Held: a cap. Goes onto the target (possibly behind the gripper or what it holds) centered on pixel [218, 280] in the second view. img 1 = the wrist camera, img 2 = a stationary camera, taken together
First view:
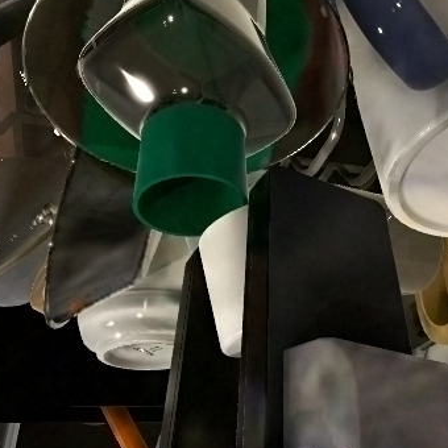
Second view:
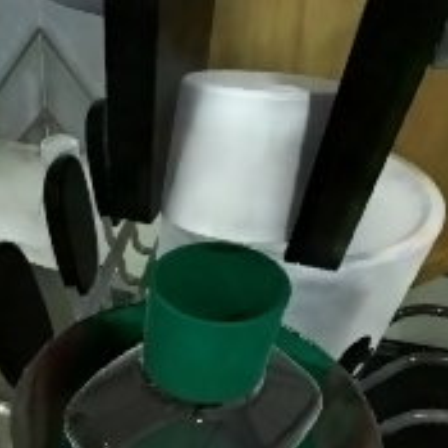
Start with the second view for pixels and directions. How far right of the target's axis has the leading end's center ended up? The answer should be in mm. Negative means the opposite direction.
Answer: 0.3

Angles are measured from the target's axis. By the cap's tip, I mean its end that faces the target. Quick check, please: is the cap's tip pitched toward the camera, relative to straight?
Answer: Yes

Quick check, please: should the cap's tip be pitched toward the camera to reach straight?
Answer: No

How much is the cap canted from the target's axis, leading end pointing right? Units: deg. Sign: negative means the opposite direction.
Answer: -1

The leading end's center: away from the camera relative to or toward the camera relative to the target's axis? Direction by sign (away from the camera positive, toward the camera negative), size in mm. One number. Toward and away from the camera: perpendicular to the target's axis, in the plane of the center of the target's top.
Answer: 13.1

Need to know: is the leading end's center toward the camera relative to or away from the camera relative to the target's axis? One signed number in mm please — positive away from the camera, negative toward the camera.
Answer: 13.1

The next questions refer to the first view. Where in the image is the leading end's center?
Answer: (262, 230)

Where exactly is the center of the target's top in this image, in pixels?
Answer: (191, 208)

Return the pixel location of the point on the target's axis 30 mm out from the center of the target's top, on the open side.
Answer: (183, 400)

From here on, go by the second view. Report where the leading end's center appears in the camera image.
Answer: (234, 216)

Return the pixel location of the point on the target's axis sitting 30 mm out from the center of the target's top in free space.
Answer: (271, 34)

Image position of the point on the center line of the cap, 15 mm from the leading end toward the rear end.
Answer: (261, 106)

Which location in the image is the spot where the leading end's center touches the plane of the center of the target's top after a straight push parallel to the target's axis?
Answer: (231, 231)

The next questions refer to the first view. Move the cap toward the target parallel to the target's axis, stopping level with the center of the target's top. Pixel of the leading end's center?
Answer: (261, 216)

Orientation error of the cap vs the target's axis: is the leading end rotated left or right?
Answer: Left

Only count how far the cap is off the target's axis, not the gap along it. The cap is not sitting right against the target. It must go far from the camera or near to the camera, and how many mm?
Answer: Near to the camera, by 3.7 mm.

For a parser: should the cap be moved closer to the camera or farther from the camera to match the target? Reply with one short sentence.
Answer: It should be moved closer to the camera.
